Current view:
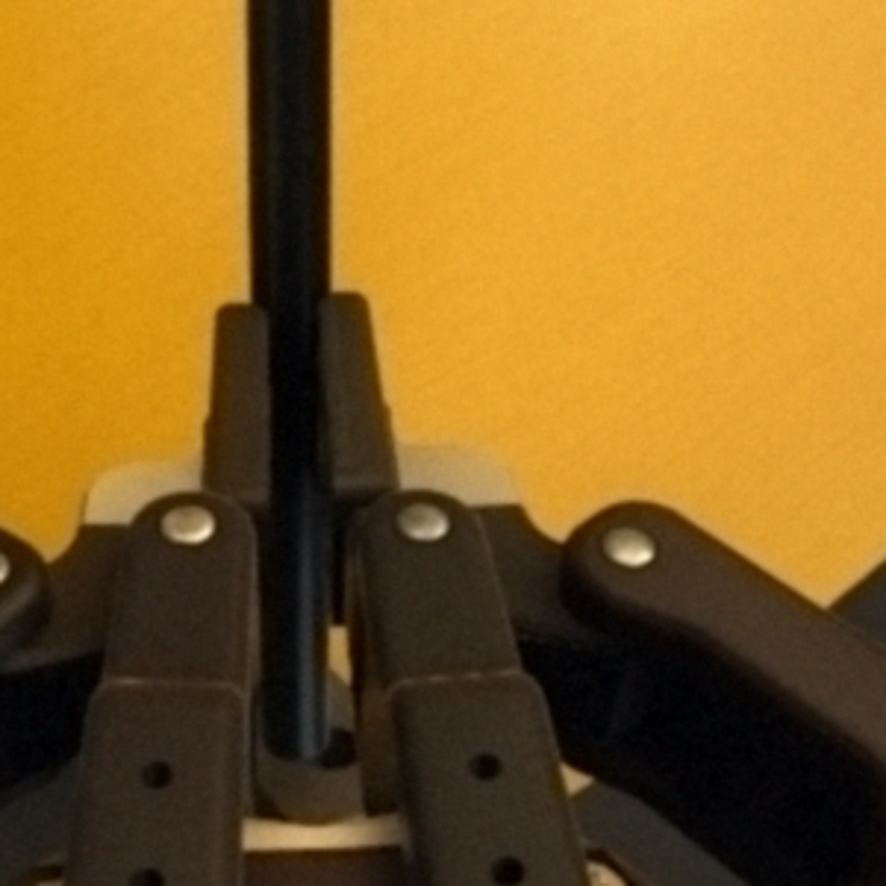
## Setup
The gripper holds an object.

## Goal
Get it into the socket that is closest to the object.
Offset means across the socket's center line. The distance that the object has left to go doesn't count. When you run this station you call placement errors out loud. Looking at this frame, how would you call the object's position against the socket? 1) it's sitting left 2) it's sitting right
1
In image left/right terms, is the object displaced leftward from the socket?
Yes
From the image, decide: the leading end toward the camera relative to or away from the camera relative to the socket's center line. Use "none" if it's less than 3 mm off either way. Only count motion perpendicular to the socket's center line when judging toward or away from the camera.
toward
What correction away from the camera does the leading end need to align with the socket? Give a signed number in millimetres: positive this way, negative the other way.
8.1
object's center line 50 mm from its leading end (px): (292, 449)
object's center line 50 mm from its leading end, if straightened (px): (293, 448)
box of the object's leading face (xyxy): [263, 729, 326, 768]
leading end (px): (294, 748)
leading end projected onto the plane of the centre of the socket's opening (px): (295, 781)
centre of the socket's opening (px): (329, 747)
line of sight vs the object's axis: 50 deg
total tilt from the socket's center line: 0 deg
